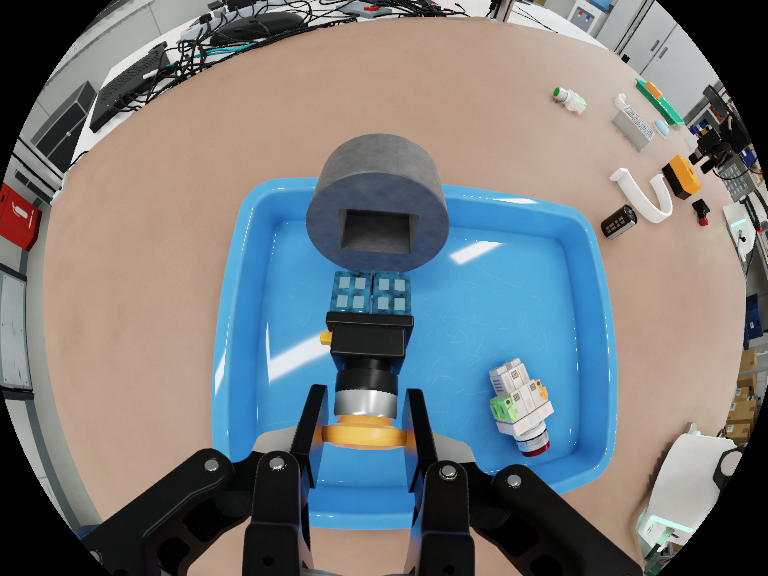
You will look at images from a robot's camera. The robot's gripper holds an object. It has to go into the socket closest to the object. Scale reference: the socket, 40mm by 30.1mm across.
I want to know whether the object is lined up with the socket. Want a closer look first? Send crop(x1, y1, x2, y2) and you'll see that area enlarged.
crop(210, 110, 600, 500)
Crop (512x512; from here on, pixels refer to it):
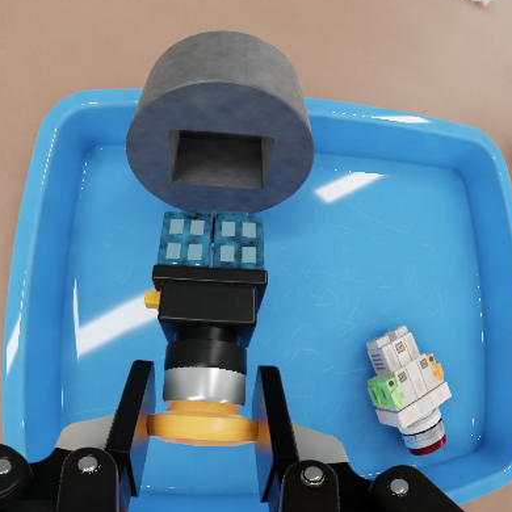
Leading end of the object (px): (214, 222)
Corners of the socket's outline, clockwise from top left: (167, 129), (275, 137), (263, 189), (170, 183)
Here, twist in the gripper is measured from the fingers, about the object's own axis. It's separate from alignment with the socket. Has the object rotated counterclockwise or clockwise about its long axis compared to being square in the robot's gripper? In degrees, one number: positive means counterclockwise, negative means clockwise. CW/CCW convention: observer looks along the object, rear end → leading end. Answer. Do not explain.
2
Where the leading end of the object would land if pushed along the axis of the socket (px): (217, 178)
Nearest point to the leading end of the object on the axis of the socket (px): (216, 205)
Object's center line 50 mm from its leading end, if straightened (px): (206, 351)
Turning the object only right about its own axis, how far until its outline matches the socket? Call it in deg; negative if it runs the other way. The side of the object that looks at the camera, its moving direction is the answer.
2
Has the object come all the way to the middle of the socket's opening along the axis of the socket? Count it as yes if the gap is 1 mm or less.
No
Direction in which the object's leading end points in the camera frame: [0.03, -0.84, 0.55]
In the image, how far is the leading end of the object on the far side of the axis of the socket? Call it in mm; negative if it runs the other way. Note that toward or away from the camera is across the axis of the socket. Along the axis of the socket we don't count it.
10
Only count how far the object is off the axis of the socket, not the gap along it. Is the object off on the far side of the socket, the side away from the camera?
Yes
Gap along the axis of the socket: 23 mm
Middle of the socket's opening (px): (219, 161)
